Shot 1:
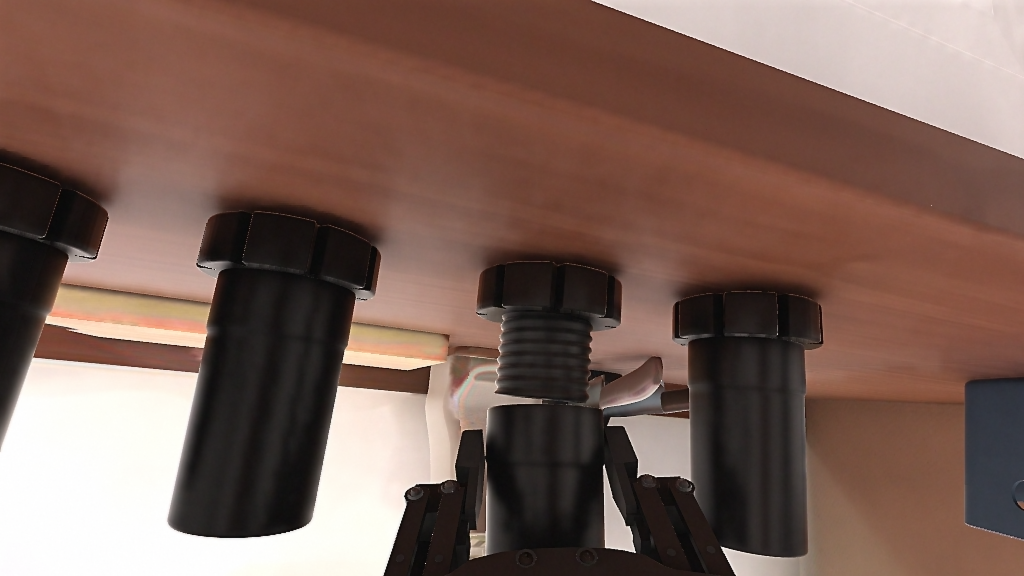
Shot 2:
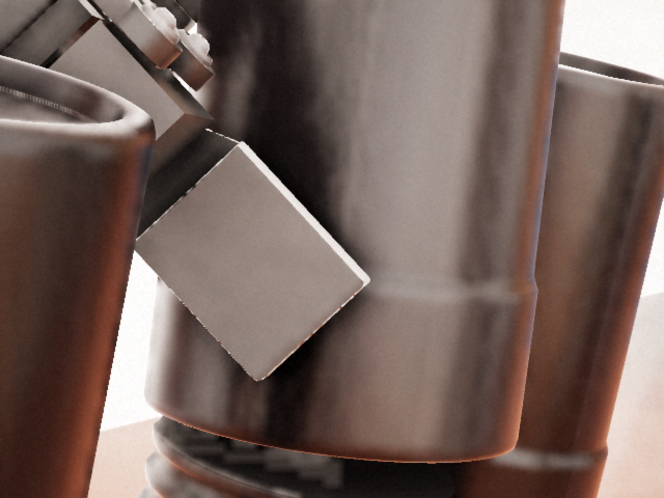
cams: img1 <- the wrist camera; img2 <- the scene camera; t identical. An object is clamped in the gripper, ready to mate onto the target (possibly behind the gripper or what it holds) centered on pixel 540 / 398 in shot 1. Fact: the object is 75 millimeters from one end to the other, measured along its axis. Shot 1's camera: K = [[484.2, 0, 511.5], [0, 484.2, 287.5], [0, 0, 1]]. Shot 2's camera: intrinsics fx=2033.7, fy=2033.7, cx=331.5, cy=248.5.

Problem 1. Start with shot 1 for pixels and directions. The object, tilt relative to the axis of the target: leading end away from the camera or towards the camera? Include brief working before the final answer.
If it were straight, the object would be seen about 90° from end-on
It's seen about 85° from end-on
Its rear end leans 90 - 85 = 5° towards the camera, so its leading end points away from the camera
So: Away

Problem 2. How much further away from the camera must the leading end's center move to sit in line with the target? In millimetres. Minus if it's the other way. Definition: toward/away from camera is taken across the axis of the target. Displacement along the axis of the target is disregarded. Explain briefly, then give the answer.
Shot 1: leading end at (544, 409), target at (540, 398)
Shot 2: leading end at (330, 420), target at (305, 452)
Let g be the gap along the axis, d the offset away from shot 1's camera, and s the offset to the right in shot 1
s ≈ 2.0 mm
In shot 1 it looks 3.8 mm out along the axis: 1.0 g + 0.01 d = 3.8
In shot 2 it looks 1.9 mm across the axis (right is positive): 1.0 d + 0.06 s = 1.9
Solving: g = 3.8 mm, d = 1.8 mm
So: -1.8

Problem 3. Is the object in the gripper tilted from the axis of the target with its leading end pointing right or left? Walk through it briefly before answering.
Leading end at (544, 409)
30 mm back along its center line: (544, 496)
If it were straight, that would be at (538, 494)
The difference has a component of 6.5 px right
At about 2.8 px/mm, that's 6.5 / 2.8 = 2.3 mm
Its rear end leans asin(2.3 / 30) = 4° that way, so its leading end points left
So: Left
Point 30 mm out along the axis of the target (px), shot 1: (533, 483)
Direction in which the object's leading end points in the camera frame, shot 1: [0.02, -0.94, 0.33]
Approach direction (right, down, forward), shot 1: [0.09, -0.97, 0.23]
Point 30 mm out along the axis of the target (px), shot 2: (363, 199)
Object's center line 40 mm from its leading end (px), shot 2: (373, 74)
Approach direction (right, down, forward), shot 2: [-0.22, 0.96, 0.18]
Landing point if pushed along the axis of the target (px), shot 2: (322, 451)
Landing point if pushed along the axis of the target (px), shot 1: (545, 399)

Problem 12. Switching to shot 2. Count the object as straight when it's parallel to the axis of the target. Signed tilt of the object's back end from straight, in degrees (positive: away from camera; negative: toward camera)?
+5°
